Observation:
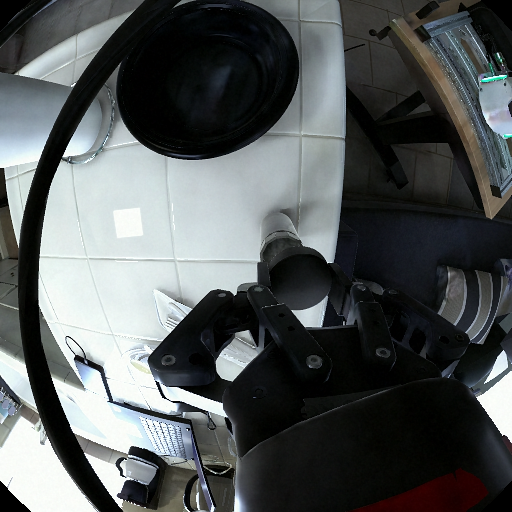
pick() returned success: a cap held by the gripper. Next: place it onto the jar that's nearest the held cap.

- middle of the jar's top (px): (283, 257)
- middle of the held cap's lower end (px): (297, 274)
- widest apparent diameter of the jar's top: 47 px
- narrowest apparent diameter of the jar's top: 42 px
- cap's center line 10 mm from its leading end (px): (299, 282)
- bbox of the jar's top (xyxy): [259, 235, 306, 278]
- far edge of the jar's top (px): (288, 277)
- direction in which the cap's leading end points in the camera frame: [0.00, -0.46, 0.89]
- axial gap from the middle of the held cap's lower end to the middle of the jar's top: 33.1 mm
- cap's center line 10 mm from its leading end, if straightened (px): (299, 281)
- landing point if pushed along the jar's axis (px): (291, 256)
